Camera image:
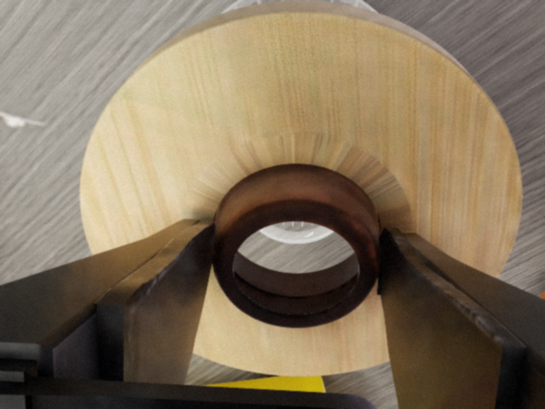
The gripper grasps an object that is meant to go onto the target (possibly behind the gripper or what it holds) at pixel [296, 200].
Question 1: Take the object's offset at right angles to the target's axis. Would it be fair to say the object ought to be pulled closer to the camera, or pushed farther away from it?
pulled

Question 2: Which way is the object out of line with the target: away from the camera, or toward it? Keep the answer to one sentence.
It is out of line away from the camera.
